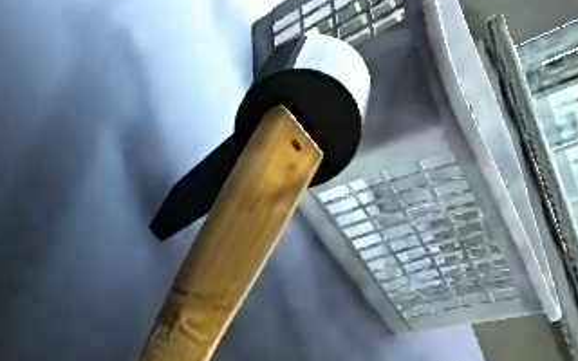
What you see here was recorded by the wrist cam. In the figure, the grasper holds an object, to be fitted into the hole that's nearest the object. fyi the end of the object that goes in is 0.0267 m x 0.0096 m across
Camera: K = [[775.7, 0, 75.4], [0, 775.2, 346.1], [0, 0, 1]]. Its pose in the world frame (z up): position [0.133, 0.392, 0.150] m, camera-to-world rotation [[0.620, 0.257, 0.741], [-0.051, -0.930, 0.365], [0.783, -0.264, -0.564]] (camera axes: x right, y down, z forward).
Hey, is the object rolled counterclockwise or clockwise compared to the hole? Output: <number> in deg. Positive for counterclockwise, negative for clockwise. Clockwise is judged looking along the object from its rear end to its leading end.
-1
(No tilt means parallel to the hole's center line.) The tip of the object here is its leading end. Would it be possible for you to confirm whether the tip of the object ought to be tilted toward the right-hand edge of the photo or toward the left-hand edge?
It ought to be tilted toward the left-hand edge.
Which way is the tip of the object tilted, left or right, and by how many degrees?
Right, 4 degrees
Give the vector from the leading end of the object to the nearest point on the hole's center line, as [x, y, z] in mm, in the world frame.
[0.0, 0.0, 0.0]
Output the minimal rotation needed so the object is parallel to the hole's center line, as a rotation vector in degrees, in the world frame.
[-7, 6, -5]
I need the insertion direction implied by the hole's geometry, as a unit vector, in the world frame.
[0.63, 0.78, 0.00]
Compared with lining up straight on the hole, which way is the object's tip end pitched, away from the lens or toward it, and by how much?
Toward the lens, 10°
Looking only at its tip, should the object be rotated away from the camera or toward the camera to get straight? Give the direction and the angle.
Away from the camera, 10°
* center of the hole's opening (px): (295, 131)
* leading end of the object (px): (295, 133)
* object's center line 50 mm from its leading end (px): (256, 207)
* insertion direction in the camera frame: [0.35, -0.56, 0.75]
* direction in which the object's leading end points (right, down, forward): [0.43, -0.66, 0.62]
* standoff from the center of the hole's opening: 1.1 mm
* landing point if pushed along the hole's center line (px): (295, 132)
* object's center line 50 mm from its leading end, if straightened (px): (274, 188)
